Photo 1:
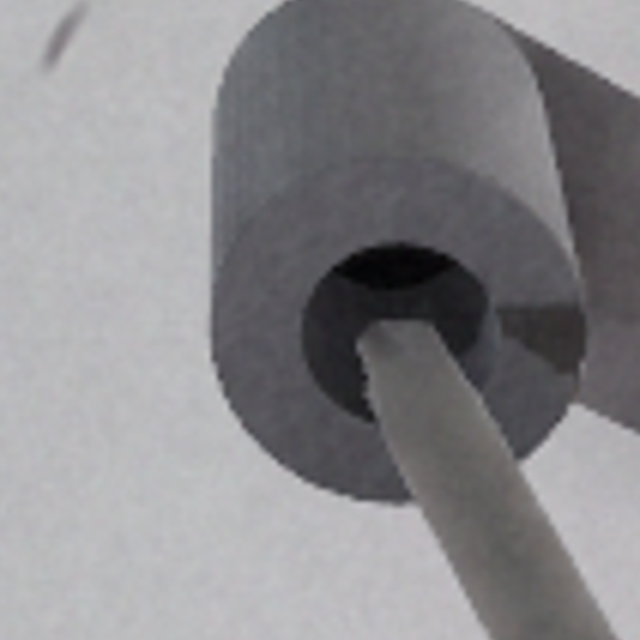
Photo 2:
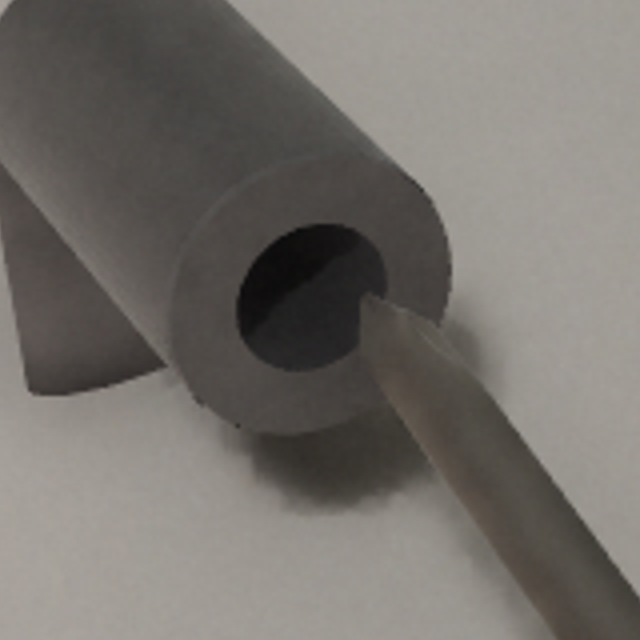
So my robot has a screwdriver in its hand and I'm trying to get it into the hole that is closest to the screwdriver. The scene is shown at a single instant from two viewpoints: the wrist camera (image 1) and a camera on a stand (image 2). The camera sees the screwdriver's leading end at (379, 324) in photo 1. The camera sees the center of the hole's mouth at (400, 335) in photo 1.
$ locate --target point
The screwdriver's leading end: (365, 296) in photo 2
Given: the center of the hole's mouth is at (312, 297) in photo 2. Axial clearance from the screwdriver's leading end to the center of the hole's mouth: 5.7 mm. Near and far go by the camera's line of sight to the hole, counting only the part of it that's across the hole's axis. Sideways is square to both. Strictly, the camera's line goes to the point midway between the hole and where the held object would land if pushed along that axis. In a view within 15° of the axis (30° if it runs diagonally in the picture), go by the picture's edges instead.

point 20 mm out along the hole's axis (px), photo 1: (414, 477)
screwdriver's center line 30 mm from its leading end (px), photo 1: (546, 626)
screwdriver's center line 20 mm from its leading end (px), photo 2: (529, 523)
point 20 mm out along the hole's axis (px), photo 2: (455, 452)
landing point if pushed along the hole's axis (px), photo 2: (327, 255)
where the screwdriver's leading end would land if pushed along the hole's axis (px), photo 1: (376, 287)
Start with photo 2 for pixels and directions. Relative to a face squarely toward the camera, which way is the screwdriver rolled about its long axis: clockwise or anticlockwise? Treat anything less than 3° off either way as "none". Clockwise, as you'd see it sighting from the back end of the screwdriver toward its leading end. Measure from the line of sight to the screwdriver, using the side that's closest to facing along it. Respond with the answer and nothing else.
anticlockwise
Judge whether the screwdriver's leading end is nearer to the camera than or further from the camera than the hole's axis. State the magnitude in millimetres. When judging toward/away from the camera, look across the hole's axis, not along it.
nearer, 1.5 mm
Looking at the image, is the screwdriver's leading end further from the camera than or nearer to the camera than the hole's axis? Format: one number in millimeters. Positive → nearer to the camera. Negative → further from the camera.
1.5
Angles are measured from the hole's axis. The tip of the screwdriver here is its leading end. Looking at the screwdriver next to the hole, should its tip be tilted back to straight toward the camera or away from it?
Its tip should be tilted back away from the camera.
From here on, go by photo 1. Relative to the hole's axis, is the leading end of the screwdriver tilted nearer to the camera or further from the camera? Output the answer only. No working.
nearer
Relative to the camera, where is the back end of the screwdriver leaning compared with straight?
Away from the camera
